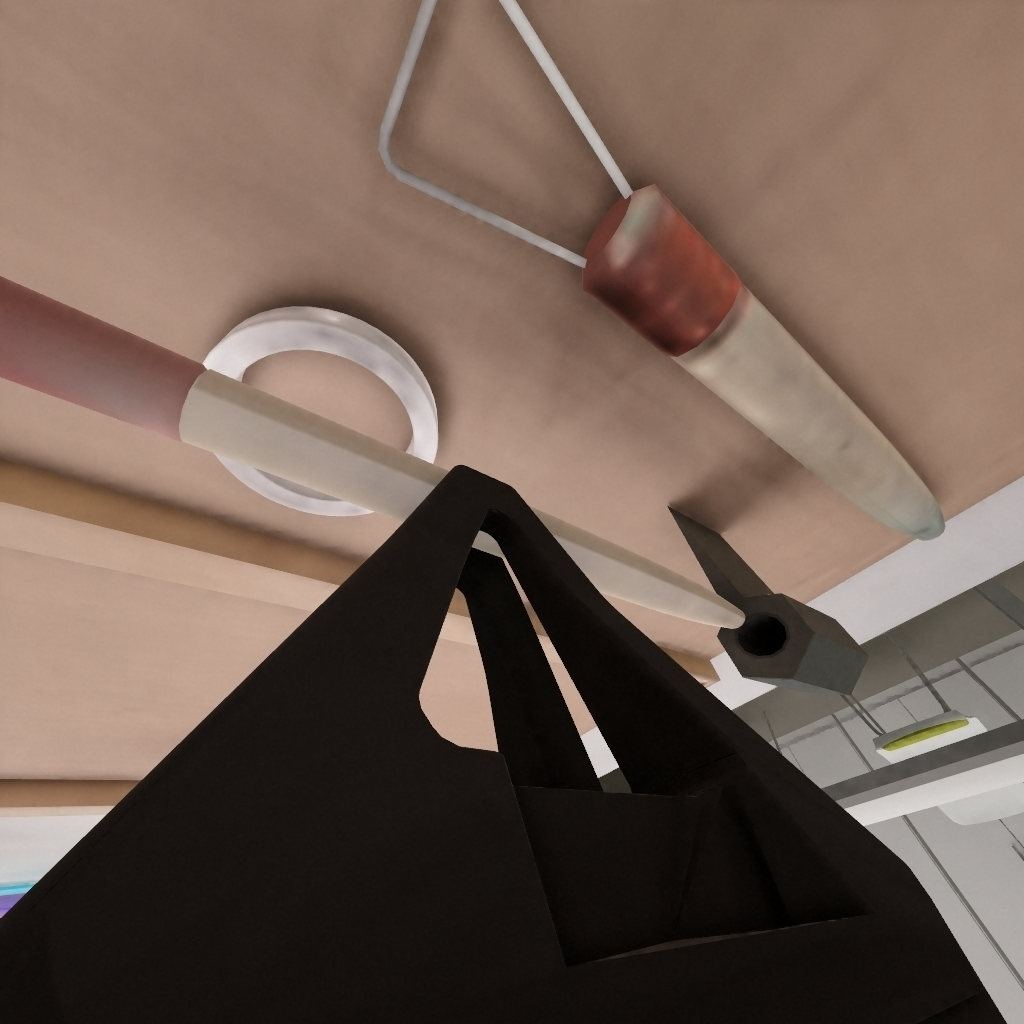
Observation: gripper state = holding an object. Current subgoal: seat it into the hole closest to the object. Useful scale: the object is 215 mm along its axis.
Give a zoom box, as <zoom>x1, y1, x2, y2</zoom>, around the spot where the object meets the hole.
<zoom>640, 500, 820, 680</zoom>
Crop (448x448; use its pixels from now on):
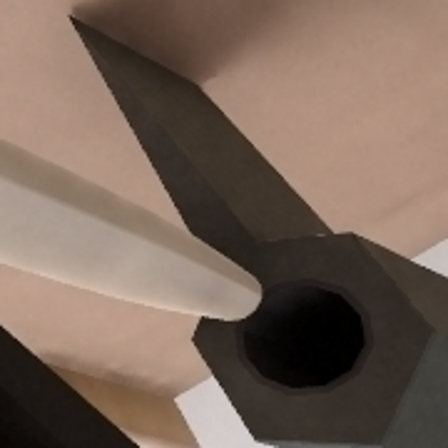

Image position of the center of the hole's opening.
[301, 336]

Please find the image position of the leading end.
[239, 298]

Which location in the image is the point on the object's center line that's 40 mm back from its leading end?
[31, 216]

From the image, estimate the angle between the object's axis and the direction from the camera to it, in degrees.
33°

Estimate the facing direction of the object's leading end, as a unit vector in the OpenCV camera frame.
[0.83, 0.35, 0.43]

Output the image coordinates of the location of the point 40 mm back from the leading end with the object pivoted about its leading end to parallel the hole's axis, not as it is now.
[46, 226]

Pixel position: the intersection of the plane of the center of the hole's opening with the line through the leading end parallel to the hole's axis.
[251, 302]

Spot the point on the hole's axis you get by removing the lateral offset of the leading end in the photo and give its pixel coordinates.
[289, 332]

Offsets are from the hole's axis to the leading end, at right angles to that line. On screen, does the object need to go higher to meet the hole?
No

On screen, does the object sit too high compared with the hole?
Yes

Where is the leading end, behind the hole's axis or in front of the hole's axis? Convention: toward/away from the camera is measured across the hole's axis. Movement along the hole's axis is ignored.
behind

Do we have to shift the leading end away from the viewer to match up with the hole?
no

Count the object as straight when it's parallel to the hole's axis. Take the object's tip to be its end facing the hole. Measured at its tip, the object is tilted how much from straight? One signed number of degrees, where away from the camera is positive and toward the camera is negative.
-3°

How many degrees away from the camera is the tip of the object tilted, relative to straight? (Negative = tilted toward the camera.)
-3°

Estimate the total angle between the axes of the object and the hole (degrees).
3°
